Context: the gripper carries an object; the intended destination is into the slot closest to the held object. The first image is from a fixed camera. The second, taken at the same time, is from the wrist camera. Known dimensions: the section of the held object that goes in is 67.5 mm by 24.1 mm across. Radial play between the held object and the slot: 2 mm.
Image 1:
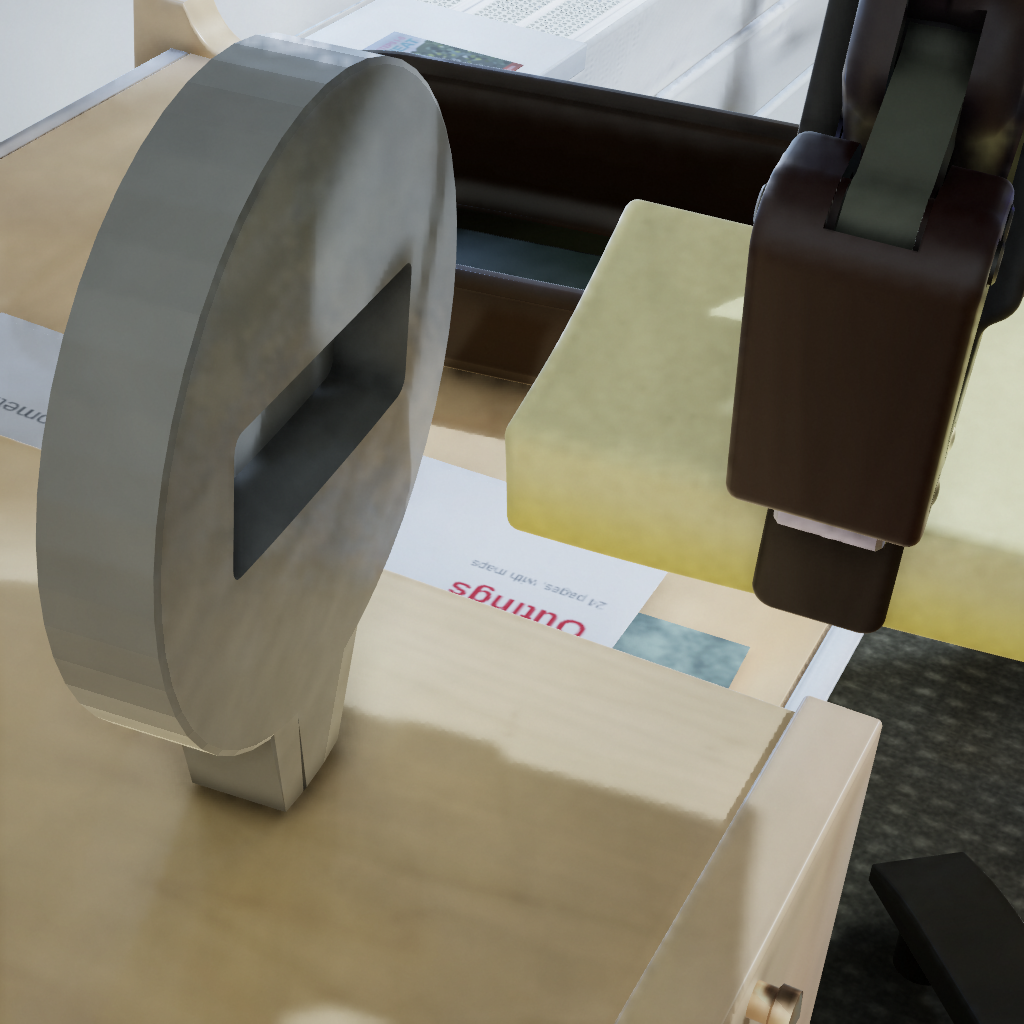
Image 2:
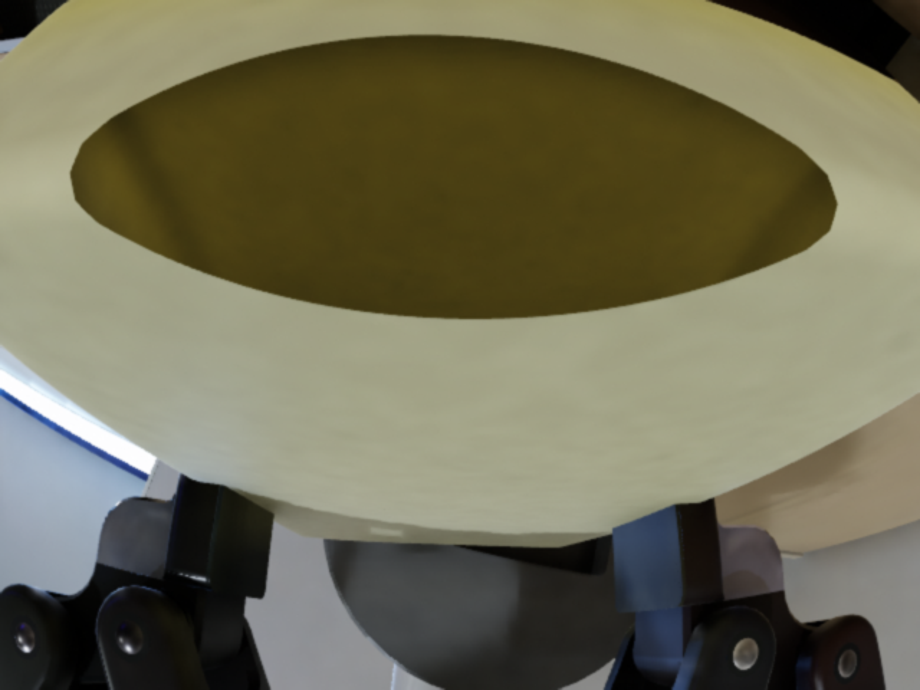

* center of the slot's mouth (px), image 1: (328, 413)
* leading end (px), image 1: (566, 355)
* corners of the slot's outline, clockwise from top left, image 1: (412, 257), (404, 391), (233, 589), (234, 440)
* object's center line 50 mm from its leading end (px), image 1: (847, 420)
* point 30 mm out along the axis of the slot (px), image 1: (492, 456)
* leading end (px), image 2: (432, 501)
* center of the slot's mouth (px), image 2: (510, 515)
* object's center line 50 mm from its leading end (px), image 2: (440, 443)
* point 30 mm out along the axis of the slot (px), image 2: (530, 497)
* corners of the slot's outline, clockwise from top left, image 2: (415, 448), (617, 497), (605, 577), (391, 528)
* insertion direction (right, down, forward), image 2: [-0.08, 0.50, 0.86]
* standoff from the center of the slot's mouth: 33.8 mm
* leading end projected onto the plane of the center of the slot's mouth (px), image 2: (429, 521)
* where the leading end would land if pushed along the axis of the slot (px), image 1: (387, 311)
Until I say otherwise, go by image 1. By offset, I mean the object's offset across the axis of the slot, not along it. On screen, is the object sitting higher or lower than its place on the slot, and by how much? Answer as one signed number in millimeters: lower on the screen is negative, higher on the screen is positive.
+19.8 mm
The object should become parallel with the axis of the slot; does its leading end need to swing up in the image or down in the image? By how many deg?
up, 0.8°
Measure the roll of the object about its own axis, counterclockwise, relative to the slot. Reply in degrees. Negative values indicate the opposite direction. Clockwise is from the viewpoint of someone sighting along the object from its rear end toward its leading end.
13.0
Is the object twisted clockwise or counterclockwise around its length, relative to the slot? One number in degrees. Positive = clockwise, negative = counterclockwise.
-13.0
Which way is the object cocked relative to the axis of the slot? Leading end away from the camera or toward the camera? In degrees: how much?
away, 0.6°
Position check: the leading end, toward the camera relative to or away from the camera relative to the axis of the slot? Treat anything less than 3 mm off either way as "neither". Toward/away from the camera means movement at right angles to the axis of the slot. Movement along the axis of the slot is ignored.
away
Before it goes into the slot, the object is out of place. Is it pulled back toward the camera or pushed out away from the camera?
Pushed out
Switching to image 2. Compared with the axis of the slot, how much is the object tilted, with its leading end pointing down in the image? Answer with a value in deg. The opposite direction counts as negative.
-1.0
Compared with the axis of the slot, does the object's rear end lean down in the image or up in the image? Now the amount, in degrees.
down, 1.0°
